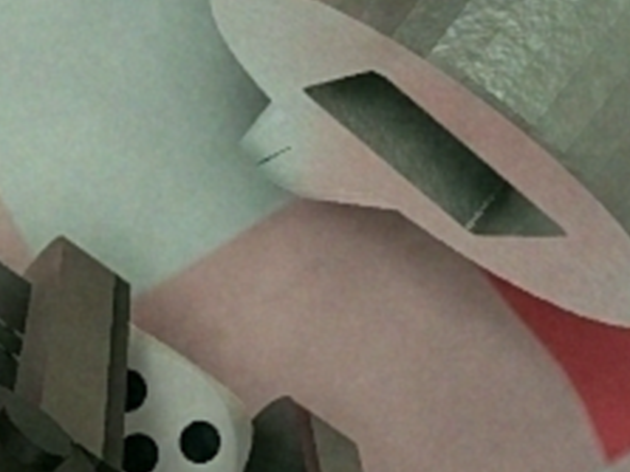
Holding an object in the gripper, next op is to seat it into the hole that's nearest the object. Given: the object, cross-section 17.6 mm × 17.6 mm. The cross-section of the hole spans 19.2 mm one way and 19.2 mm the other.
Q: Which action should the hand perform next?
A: Tilt the object's tail end 5 degrees to the left and 3 degrees further from the camera, pivoting on its leading end. Shift the object 6.5 mm to the right and 13.3 mm nearer to the camera. Then push it straight in.
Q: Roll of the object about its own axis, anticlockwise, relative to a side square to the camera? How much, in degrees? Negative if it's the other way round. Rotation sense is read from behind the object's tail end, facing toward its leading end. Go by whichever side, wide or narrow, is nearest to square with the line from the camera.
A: -14
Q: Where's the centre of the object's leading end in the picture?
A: [166, 361]
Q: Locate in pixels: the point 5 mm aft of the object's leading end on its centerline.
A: [134, 411]
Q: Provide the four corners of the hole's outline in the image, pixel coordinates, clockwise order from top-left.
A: [298, 88], [376, 68], [572, 236], [473, 236]
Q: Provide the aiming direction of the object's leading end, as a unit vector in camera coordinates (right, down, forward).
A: [0.55, -0.83, 0.06]
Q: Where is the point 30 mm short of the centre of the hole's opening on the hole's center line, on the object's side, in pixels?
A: [188, 465]
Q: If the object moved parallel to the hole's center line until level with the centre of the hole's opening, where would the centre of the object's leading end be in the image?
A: [339, 141]
